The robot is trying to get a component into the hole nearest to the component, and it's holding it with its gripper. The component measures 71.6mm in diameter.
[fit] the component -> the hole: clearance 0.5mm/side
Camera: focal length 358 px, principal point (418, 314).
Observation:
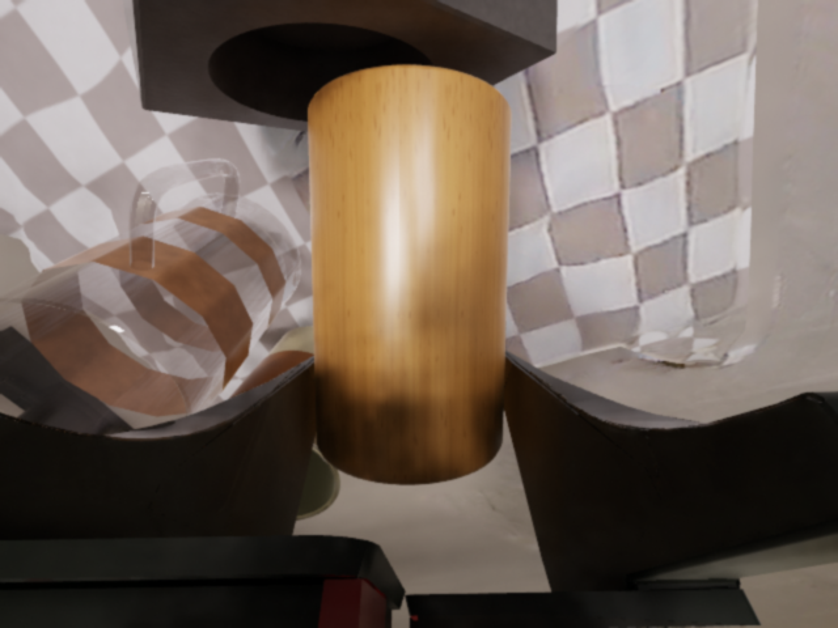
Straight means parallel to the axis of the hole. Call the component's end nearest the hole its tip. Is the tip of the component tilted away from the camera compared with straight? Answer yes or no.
yes
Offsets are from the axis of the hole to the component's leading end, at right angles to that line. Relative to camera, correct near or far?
Near
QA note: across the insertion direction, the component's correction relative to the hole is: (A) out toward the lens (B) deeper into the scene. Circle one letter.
A
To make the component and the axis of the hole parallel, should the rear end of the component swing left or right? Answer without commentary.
Right
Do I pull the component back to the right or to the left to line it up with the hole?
left
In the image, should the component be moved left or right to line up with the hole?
Left
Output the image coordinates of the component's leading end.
(410, 119)
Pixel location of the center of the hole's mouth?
(330, 87)
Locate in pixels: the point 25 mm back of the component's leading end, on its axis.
(410, 190)
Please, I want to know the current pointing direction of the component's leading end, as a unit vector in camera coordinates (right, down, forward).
[0.00, -1.00, -0.10]
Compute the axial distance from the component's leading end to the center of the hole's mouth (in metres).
0.0091
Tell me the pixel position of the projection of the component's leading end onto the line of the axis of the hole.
(333, 116)
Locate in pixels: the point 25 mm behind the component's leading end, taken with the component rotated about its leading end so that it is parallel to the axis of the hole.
(414, 191)
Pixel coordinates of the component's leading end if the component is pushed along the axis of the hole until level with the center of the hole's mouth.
(408, 92)
